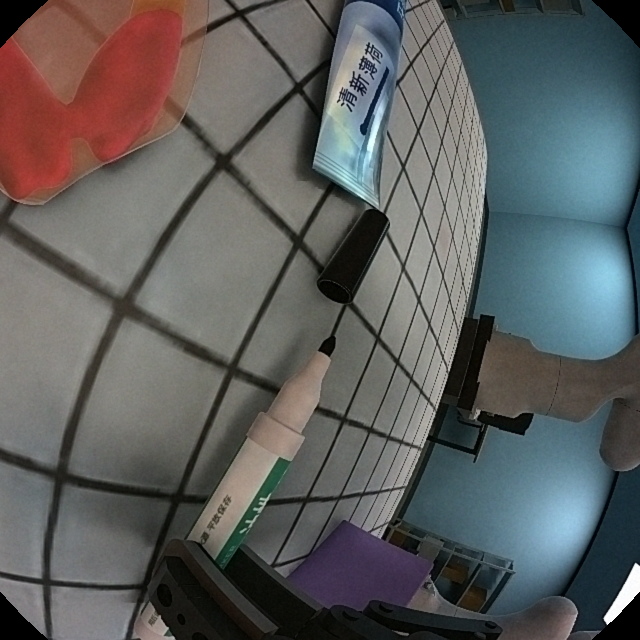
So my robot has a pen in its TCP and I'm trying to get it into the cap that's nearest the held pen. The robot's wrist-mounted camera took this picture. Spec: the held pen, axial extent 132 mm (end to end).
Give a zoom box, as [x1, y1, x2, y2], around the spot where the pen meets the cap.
[280, 230, 450, 400]
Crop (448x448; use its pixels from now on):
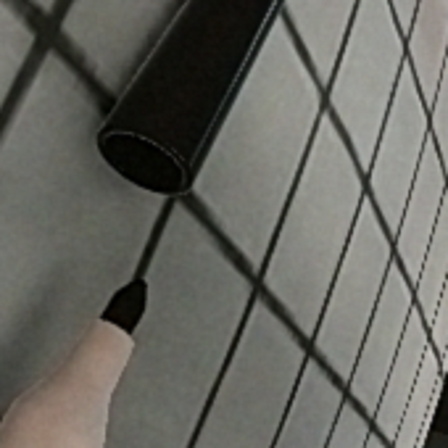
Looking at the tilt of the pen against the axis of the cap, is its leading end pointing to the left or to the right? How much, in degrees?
Right, 0.9 degrees
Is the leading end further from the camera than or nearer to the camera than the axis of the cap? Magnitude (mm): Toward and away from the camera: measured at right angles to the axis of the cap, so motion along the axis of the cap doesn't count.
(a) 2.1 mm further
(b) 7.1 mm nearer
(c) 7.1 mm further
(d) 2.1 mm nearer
b
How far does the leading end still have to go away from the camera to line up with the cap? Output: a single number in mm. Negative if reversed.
+7.1
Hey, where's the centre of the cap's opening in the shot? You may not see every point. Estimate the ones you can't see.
(142, 163)
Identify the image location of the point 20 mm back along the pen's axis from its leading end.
(58, 426)
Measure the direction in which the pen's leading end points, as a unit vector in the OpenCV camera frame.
[0.48, -0.80, 0.35]
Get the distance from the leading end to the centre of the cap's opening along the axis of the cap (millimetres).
17.6 mm
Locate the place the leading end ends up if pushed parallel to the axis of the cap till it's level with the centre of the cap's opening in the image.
(202, 168)
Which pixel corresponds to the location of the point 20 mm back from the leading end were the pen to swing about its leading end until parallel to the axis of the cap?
(60, 427)
